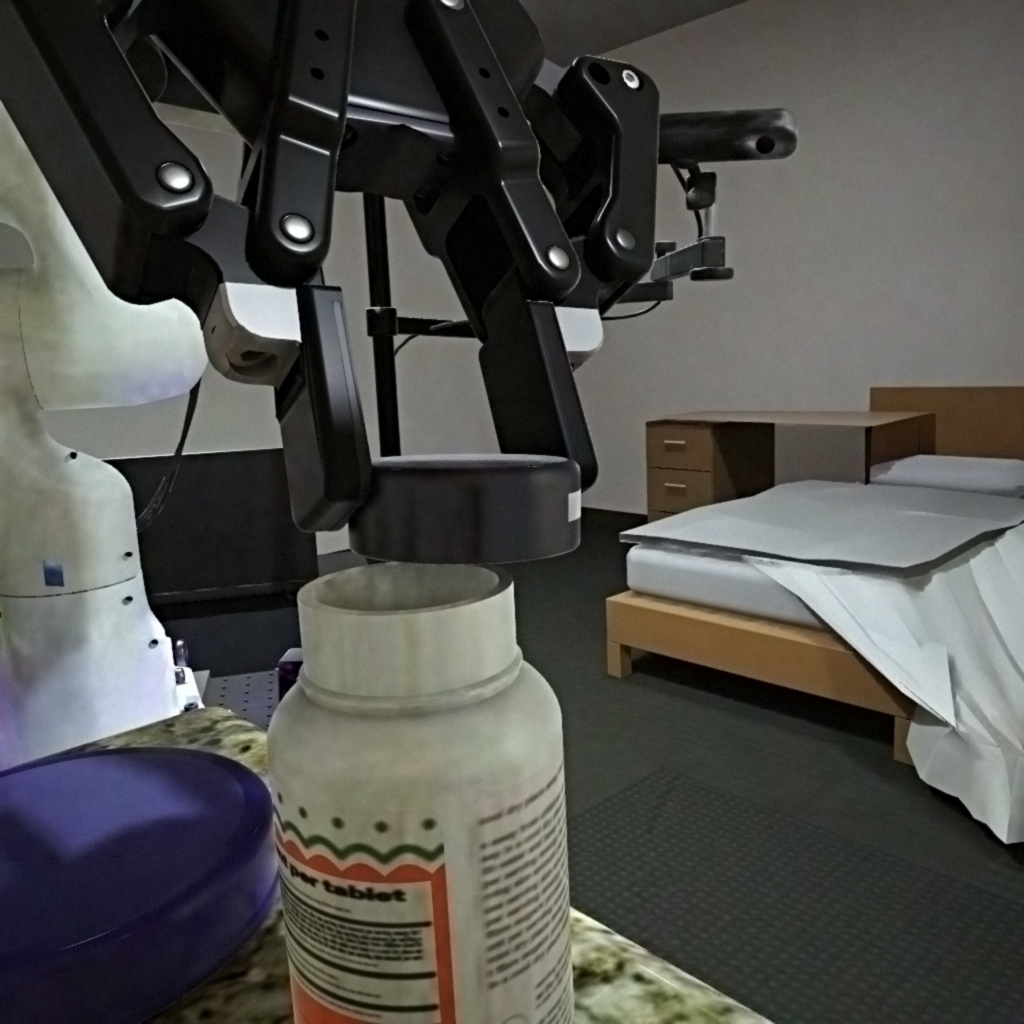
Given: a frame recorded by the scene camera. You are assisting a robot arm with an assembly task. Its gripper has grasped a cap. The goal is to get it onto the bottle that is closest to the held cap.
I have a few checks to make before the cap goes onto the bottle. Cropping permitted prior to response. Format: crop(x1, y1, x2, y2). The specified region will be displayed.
crop(170, 220, 790, 840)
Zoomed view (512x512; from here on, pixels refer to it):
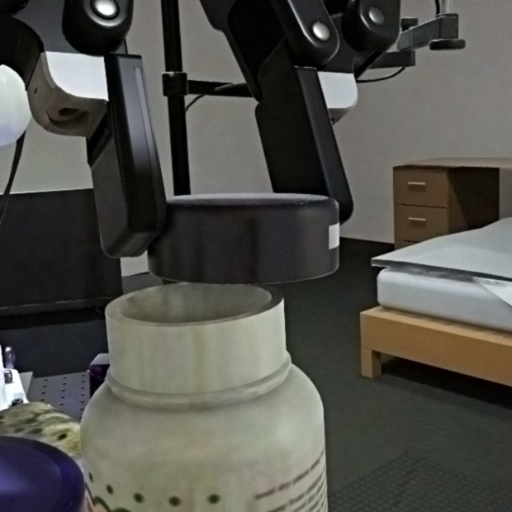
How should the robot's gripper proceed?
Tilt the cap's top 3° left and 3° towards the camera, pivoting on its bottom. Move the cap 10.4 mm left and 5.5 mm towards the camera. Then push it straight on.
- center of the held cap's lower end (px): [243, 268]
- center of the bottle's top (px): [195, 300]
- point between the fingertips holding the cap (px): [236, 244]
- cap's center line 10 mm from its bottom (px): [243, 220]
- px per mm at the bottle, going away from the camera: 1.2
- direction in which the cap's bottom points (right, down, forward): [0.01, 0.99, 0.12]
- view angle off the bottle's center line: 76°
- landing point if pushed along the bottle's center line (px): [245, 290]
